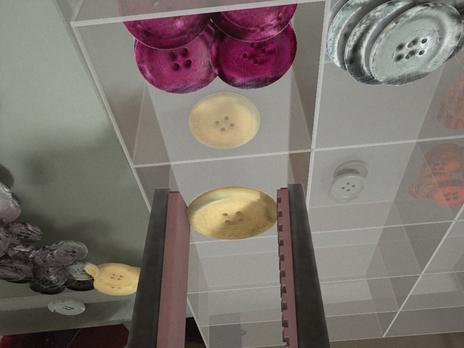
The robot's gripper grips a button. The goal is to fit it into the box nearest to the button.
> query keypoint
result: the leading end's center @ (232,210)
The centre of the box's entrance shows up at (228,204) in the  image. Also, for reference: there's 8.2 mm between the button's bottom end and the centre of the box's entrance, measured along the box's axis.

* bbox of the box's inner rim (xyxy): [134, 151, 311, 244]
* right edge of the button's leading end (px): (278,208)
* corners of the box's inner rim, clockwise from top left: (134,167), (311,151), (303,233), (165,244)
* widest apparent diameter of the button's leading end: 91 px
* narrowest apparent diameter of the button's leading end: 48 px
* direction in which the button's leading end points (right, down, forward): [-0.03, -0.80, 0.60]
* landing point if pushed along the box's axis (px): (231,190)
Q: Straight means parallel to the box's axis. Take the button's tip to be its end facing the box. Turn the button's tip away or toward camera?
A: away
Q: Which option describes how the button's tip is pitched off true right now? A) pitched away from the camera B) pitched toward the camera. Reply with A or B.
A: B
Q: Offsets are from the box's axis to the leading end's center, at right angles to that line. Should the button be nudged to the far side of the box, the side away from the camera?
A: Yes
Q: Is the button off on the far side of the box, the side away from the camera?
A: No
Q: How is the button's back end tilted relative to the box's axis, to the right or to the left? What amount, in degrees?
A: 1° left
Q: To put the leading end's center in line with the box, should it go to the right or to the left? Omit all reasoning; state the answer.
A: left
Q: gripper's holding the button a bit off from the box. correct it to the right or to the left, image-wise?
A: to the left
